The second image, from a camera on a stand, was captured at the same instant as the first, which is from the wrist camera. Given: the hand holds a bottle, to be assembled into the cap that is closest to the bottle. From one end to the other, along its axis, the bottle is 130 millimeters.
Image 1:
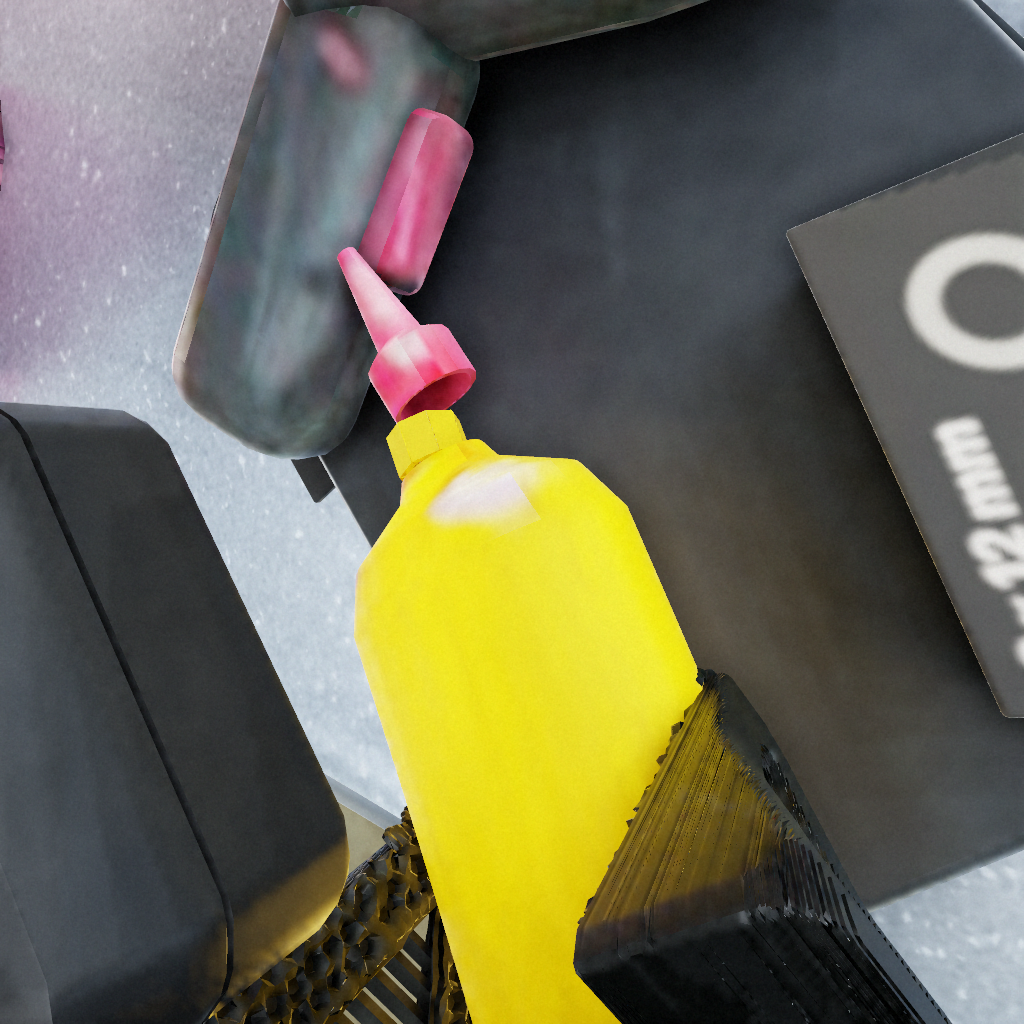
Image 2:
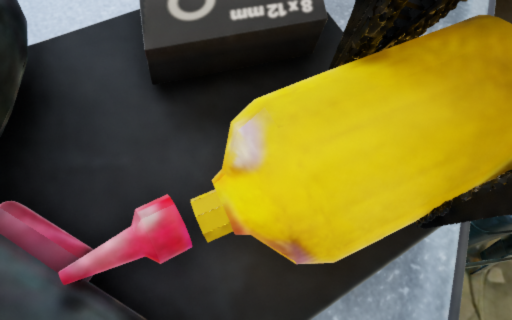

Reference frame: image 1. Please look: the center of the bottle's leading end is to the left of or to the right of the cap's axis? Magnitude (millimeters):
left, 5.6 mm

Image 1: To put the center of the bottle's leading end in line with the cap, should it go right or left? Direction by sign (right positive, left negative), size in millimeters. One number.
5.6

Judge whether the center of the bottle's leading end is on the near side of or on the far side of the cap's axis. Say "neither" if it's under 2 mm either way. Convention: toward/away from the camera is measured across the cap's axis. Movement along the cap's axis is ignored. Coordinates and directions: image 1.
near side

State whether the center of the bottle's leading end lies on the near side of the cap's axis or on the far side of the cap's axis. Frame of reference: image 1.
near side

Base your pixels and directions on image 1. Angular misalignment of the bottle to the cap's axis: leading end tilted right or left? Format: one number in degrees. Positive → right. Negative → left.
10

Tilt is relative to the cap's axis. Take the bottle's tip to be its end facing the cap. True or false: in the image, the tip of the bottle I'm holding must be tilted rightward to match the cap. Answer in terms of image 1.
False

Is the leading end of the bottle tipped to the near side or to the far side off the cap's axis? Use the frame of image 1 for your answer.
far side

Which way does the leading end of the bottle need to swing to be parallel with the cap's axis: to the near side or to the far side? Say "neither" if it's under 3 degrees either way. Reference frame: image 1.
near side
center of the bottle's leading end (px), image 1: (423, 429)
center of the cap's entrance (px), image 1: (435, 397)
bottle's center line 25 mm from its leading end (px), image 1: (462, 540)
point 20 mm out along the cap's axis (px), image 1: (485, 478)
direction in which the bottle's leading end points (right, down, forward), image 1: [-0.34, -0.88, 0.33]
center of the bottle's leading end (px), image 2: (199, 220)
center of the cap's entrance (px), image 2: (178, 221)
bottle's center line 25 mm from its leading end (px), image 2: (268, 190)
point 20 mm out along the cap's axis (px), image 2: (230, 197)
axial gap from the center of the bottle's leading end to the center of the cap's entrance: 5.3 mm
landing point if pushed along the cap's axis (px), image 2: (184, 227)
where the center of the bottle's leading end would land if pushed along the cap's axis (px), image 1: (410, 407)
